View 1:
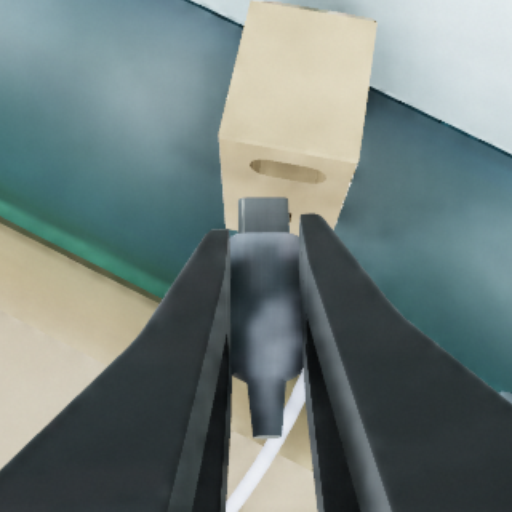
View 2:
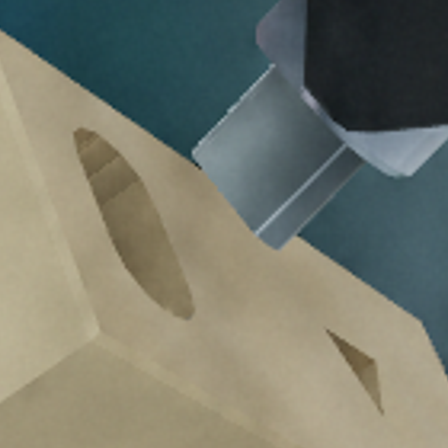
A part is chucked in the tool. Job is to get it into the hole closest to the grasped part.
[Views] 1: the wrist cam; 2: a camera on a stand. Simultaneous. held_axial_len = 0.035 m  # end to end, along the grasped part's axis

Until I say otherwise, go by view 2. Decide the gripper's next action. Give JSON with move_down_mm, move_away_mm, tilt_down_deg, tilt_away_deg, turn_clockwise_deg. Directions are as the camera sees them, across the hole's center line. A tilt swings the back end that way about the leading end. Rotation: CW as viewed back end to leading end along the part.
{"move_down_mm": -2.1, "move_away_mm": 2.3, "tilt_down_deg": 12, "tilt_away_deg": -4, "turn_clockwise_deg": 0}
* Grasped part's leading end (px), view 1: [263, 200]
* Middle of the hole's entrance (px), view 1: [287, 171]
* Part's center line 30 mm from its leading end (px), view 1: [266, 401]
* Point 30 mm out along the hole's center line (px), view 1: [253, 361]
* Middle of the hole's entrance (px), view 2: [133, 221]
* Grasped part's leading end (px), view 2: [234, 200]
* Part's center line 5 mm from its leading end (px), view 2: [303, 128]
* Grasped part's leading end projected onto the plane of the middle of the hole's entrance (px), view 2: [146, 262]
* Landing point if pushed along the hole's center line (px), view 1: [269, 167]
